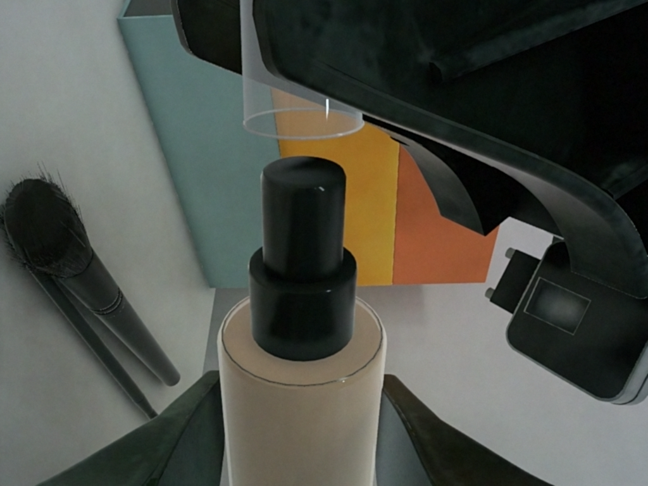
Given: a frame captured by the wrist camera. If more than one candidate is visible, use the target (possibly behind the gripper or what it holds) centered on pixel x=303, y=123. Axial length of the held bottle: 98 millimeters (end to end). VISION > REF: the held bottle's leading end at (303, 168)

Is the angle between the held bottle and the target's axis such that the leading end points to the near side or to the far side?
Near side
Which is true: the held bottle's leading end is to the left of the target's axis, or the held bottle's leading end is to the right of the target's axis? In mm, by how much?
0 mm
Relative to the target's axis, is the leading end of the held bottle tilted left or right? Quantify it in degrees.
Right, 1°
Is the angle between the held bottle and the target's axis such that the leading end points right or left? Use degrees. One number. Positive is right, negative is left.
1
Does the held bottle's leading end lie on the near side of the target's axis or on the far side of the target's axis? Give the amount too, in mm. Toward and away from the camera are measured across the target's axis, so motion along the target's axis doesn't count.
Near side, 3 mm
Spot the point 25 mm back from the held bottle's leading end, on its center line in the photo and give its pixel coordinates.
(302, 280)
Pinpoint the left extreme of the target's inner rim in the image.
(245, 123)
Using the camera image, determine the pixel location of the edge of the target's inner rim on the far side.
(303, 110)
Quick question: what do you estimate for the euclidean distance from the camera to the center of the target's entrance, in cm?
11.1 cm
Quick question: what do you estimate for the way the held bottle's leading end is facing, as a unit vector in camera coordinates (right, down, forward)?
[0.02, -0.86, -0.50]
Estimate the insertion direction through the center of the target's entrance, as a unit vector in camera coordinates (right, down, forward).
[0.00, -0.90, -0.43]
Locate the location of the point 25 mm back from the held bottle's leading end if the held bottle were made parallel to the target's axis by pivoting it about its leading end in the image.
(305, 285)
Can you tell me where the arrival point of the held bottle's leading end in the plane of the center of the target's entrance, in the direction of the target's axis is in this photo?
(303, 127)
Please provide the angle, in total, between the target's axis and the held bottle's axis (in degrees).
5°
